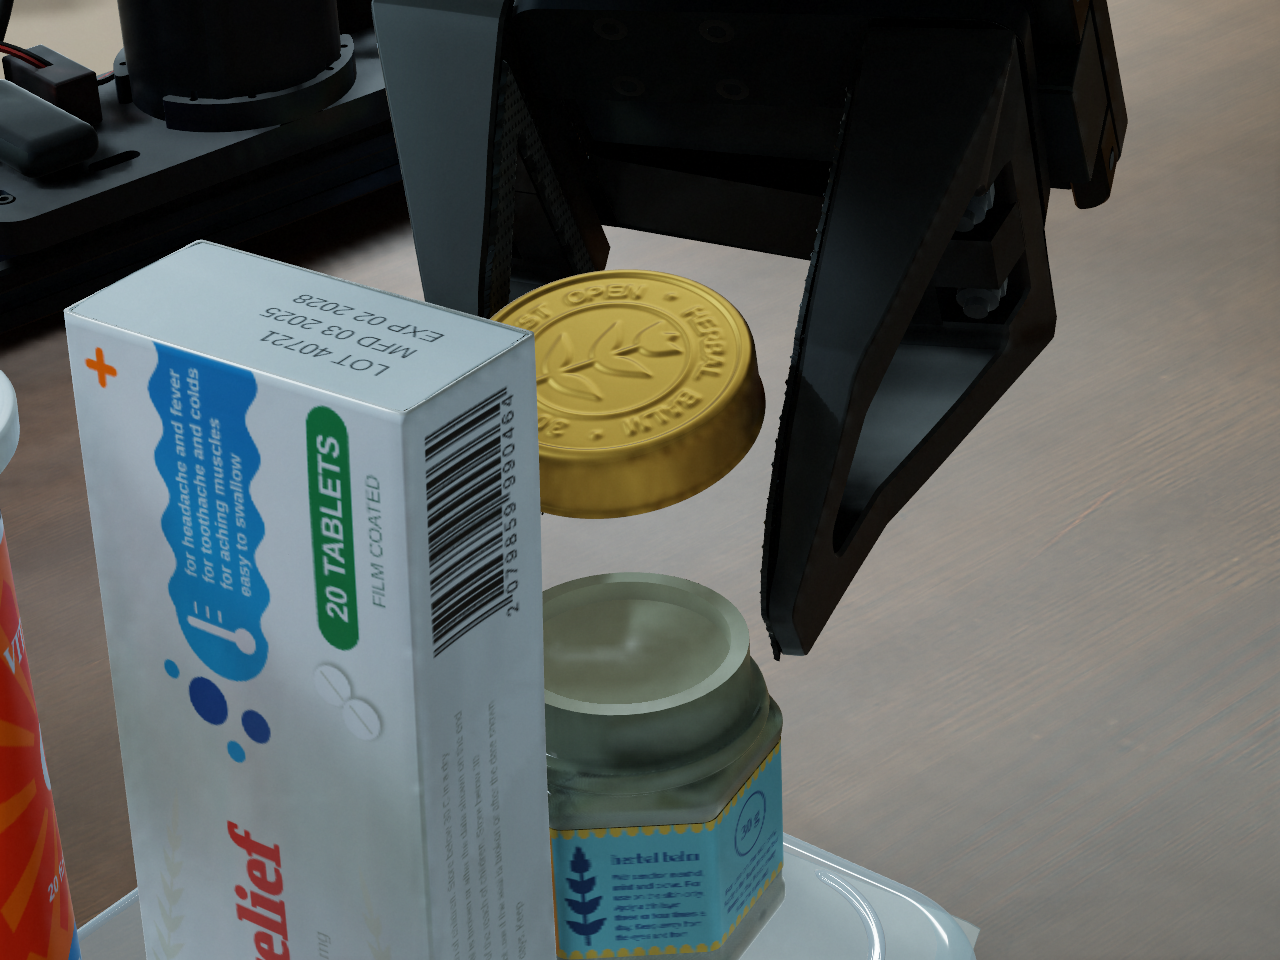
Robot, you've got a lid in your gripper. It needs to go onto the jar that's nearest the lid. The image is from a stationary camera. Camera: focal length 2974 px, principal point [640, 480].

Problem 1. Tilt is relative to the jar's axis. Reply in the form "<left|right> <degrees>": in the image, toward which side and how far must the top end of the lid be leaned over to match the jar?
right 4.8

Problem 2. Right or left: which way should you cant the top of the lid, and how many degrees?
Right, 4.8 degrees

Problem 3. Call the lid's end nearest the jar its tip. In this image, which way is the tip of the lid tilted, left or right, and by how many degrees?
Right, 4.8 degrees

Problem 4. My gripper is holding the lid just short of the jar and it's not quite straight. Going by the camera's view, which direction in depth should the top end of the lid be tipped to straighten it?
Away from the camera

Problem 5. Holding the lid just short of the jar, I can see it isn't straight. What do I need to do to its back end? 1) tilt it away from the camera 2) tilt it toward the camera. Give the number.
1

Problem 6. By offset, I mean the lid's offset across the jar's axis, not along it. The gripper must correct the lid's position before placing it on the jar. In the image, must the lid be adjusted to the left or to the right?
To the left

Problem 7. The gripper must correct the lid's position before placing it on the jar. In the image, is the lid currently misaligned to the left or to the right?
To the right

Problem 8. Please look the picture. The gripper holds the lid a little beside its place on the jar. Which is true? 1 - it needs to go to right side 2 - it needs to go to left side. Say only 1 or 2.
2
